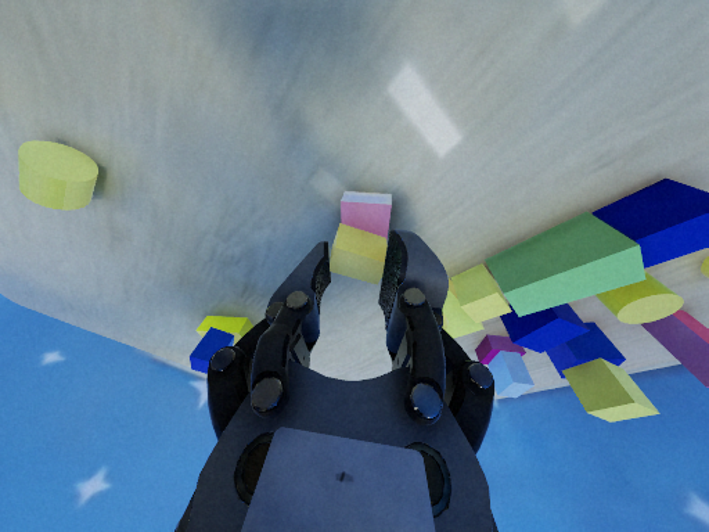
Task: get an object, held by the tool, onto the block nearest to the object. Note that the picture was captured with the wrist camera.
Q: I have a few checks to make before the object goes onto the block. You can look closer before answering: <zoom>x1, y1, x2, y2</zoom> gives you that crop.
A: <zoom>290, 170, 430, 310</zoom>
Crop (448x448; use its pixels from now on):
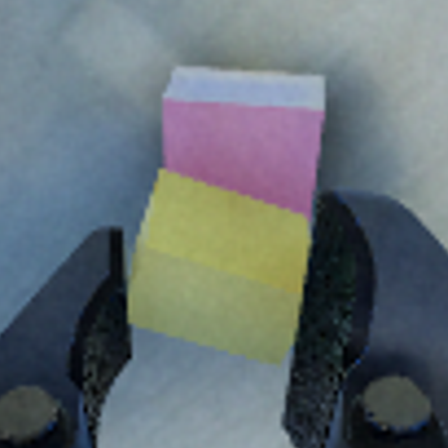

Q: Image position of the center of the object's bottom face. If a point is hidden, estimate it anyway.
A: x=220, y=227

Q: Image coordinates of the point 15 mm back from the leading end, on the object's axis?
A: x=218, y=272

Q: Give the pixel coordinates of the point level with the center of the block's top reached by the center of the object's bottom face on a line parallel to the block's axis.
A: x=222, y=217

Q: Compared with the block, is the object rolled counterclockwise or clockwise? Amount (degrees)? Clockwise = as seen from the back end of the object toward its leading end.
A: Clockwise, 18°

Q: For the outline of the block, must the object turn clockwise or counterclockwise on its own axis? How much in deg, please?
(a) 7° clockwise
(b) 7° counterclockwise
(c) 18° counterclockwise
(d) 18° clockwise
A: c

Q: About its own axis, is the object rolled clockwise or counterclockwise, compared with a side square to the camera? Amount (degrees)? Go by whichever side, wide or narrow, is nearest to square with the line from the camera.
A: Clockwise, 17°

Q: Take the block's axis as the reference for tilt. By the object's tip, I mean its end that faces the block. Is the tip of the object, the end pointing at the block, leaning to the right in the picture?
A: No

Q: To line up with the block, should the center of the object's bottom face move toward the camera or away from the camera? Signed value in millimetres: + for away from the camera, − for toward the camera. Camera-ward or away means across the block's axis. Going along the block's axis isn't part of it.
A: -12.8

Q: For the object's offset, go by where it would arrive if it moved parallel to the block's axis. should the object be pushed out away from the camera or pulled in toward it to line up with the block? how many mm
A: pulled in toward the camera, 12.8 mm

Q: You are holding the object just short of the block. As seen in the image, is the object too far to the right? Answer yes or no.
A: No

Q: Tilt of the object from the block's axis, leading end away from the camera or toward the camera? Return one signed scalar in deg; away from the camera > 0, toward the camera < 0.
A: 1

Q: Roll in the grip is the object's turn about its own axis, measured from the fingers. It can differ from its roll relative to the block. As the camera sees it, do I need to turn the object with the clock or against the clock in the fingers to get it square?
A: against
